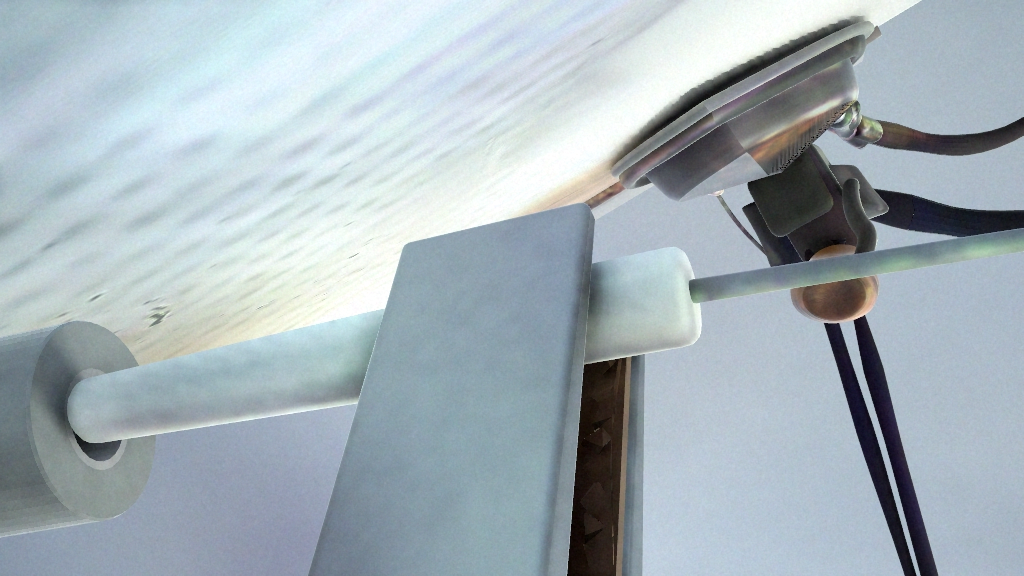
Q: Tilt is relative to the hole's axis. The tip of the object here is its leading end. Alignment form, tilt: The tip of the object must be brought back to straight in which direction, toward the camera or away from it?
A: The tip must be brought back 3° toward the camera.
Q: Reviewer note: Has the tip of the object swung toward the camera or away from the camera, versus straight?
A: The tip has swung 3° away from the camera.
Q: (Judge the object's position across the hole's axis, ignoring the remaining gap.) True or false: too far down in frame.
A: False
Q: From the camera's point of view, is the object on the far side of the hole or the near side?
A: The near side
